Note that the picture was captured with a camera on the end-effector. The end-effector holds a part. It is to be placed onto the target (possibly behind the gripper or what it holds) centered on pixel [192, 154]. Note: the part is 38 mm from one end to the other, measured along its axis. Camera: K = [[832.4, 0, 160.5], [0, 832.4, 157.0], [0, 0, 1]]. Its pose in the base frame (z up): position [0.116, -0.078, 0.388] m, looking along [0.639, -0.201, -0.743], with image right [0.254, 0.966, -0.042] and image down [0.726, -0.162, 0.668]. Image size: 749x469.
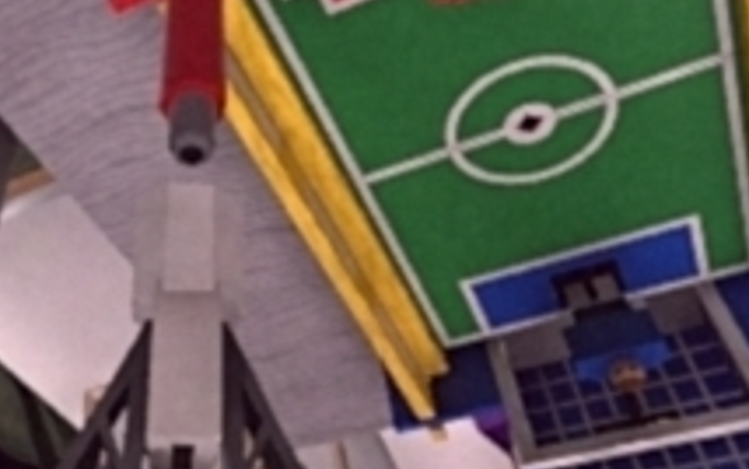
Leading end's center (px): (190, 208)
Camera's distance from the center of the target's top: 14.5 cm
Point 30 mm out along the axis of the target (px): (189, 289)
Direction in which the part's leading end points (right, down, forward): [0.05, -0.83, 0.56]
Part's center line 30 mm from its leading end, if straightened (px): (186, 373)
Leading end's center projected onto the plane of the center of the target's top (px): (191, 139)
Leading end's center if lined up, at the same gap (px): (190, 224)

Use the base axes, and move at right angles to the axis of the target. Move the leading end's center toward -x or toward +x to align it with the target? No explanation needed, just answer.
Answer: +x

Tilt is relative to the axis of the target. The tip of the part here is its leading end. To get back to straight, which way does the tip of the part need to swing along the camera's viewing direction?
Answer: Away from the camera

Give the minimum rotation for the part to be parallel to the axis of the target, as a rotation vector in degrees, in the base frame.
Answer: [-4, -13, 0]

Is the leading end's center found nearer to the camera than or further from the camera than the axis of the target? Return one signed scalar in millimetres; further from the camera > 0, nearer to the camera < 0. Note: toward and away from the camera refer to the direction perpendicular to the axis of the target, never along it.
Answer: -3.5
